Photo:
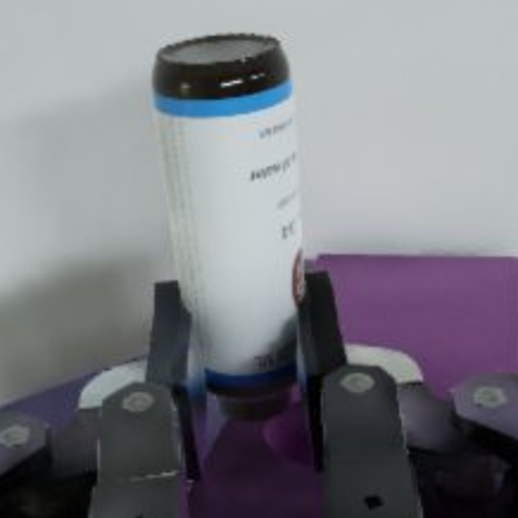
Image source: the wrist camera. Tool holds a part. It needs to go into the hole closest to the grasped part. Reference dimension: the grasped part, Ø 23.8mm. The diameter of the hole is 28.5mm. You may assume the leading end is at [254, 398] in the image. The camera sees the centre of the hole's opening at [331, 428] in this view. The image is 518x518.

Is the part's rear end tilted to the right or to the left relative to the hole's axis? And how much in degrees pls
0°
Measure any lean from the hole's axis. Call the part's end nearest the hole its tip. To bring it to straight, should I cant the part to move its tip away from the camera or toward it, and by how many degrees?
Tip toward the camera, 6°
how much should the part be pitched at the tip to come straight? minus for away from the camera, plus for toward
+6°
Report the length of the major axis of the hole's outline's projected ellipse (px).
134 px
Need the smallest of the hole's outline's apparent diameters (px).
72 px
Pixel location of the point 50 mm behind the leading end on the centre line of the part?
[230, 170]
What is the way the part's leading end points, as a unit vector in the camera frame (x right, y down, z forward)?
[0.08, 0.85, 0.52]
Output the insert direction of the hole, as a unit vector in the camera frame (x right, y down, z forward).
[0.08, 0.90, 0.43]
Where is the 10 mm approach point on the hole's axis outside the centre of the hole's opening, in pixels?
[329, 387]
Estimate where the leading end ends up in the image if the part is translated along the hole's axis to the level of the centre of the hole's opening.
[257, 435]
